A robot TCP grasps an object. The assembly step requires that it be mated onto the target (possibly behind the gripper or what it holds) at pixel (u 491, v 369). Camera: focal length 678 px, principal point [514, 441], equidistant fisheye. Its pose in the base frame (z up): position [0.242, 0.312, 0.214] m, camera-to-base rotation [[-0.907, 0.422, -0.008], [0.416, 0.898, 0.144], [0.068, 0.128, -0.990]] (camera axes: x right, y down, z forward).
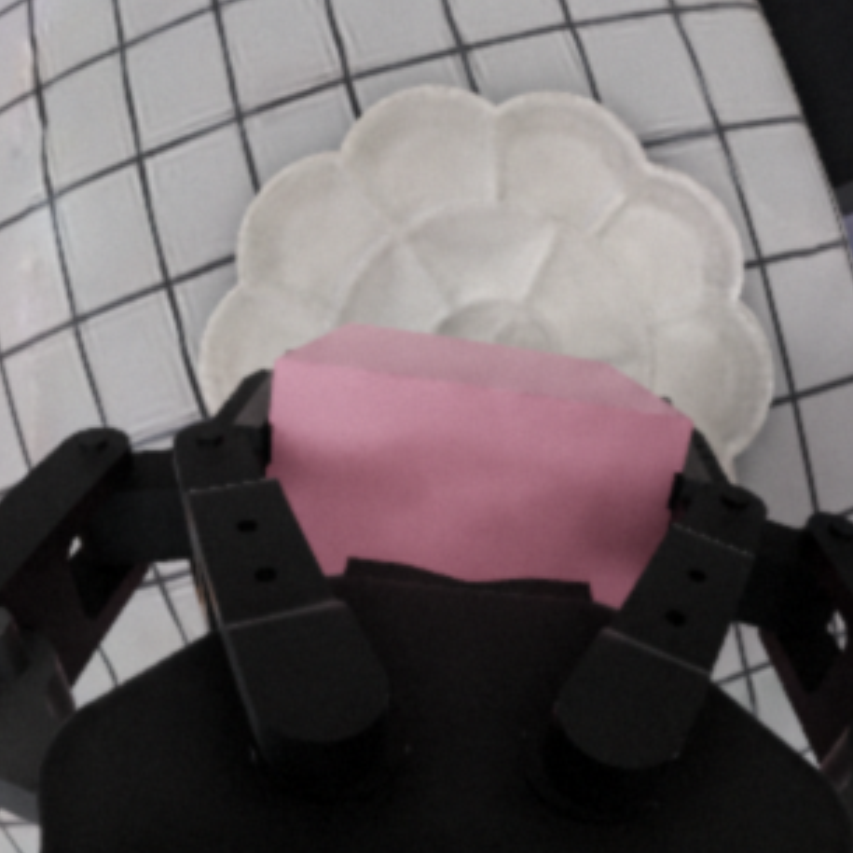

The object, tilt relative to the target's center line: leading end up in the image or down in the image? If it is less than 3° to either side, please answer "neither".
up
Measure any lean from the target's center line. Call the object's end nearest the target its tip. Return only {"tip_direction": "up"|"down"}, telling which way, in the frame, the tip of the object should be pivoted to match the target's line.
{"tip_direction": "down"}
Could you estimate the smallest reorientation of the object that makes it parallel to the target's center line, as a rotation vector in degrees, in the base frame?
[6, -3, 0]
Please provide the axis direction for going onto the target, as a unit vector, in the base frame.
[0.00, 0.00, -1.00]
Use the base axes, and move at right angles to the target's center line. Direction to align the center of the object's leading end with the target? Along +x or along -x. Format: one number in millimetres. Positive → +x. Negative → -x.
-19.4
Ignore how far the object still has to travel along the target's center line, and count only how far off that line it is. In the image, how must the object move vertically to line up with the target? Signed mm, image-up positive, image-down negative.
+26.2 mm
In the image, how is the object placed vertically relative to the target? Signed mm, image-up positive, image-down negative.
-26.2 mm
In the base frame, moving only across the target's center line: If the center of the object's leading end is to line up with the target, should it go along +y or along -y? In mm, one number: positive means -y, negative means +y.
+19.9
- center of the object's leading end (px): [459, 467]
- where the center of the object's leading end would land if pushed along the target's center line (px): [460, 458]
